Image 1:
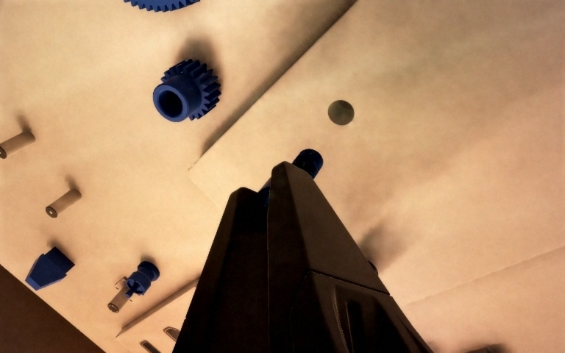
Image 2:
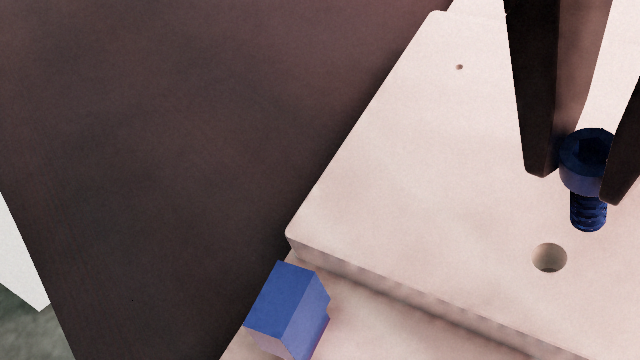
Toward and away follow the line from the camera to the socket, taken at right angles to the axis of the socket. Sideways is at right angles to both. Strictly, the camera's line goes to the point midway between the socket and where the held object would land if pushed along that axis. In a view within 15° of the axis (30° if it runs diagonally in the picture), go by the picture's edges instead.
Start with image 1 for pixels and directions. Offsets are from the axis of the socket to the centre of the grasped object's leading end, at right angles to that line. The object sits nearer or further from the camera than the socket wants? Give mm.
Further, 9.0 mm.

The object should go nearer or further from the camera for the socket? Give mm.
Nearer, 9.0 mm.

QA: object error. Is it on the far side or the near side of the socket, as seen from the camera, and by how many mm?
Far side, 9.0 mm

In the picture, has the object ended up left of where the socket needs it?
Yes
